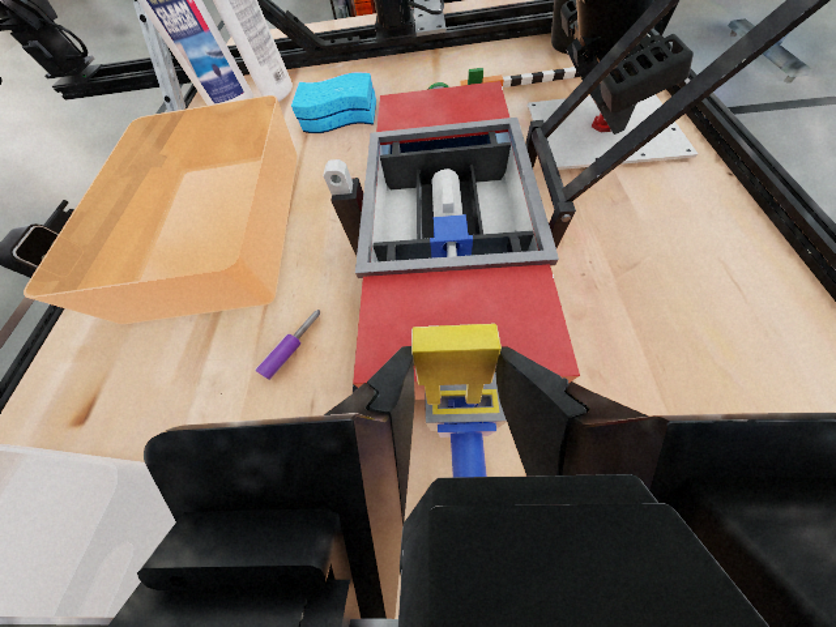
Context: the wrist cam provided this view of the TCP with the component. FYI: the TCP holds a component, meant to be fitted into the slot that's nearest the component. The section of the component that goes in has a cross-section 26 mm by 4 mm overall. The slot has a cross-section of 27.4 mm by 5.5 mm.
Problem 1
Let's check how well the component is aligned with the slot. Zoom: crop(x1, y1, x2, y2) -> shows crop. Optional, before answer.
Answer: crop(360, 320, 500, 460)
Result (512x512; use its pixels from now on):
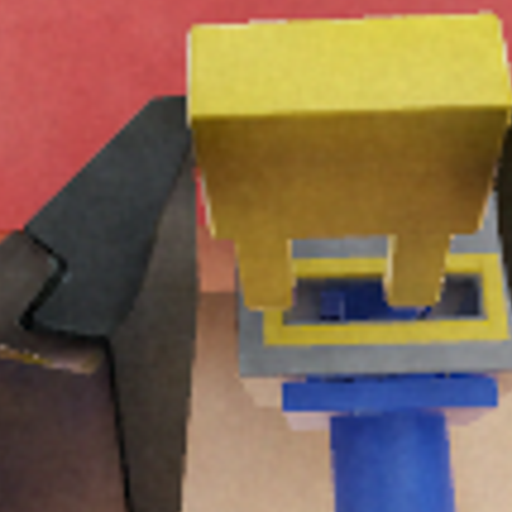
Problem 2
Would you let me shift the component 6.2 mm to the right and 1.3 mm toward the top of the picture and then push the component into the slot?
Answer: No. Swing the component's rear end 10.8° toward the bottom of the picture, pivoting on its lower end. Then make that move, and slide it straight in.
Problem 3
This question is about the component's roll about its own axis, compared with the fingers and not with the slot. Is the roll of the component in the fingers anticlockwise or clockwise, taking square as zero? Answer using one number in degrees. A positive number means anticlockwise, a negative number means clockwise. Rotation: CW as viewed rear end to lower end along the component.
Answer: -0.9
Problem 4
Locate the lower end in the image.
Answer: (339, 303)
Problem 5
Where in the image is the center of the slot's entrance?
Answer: (382, 299)
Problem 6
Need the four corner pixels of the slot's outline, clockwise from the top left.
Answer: (282, 278), (481, 272), (487, 320), (284, 326)
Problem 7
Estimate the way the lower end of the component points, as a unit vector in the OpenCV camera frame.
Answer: [0.09, 0.61, 0.78]
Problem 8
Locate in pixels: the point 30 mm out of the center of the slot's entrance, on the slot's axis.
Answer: (394, 252)
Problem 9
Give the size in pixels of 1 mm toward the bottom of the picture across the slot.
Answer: 7.2
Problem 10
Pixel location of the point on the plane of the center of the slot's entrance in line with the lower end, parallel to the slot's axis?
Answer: (339, 309)
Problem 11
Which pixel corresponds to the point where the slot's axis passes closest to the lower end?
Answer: (384, 292)
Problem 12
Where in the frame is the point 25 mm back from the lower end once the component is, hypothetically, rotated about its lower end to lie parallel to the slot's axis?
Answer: (341, 264)
